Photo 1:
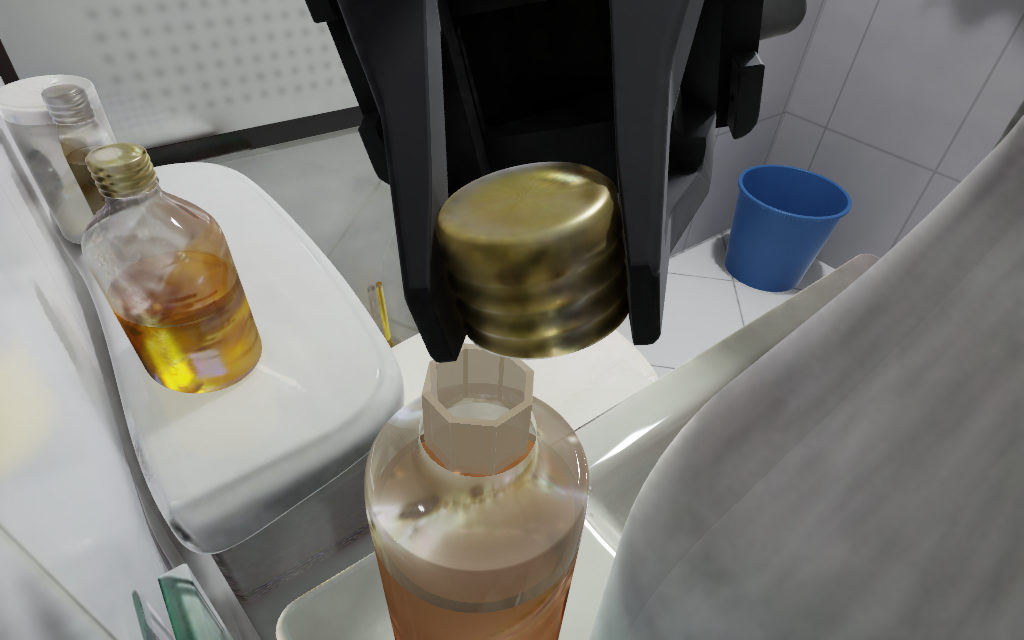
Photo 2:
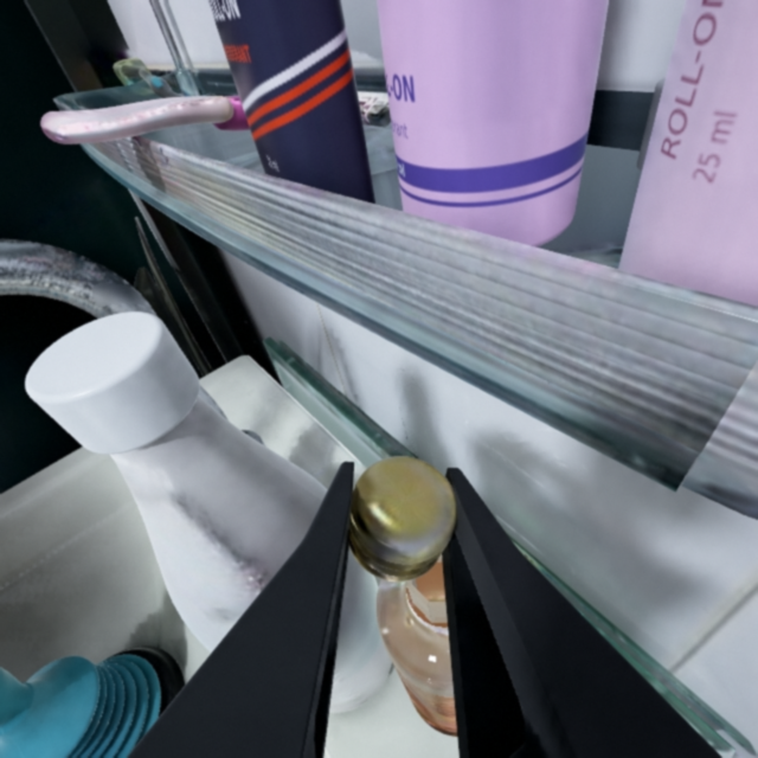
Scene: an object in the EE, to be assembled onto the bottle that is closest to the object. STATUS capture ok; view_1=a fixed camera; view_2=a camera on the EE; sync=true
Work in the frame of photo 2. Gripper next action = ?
Swing the object's back end 14 degrees left and 7 degrees away from the camera, pivoting on its lower end. Move the object 9.4 mm right and 4.4 mm towards the camera. Then slide it straight on.
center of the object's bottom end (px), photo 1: [545, 303]
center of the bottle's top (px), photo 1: [479, 382]
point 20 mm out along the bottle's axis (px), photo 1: [482, 296]
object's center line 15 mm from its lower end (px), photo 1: [528, 215]
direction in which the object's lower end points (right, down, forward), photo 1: [0.20, 0.79, 0.58]
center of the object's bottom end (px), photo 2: [395, 529]
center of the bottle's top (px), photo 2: [439, 570]
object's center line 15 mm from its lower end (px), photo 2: [403, 505]
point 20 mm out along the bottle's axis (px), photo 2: [434, 540]
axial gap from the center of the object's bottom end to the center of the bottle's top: 21.8 mm
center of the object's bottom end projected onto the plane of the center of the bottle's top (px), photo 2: [405, 563]
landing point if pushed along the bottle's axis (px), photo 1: [534, 398]
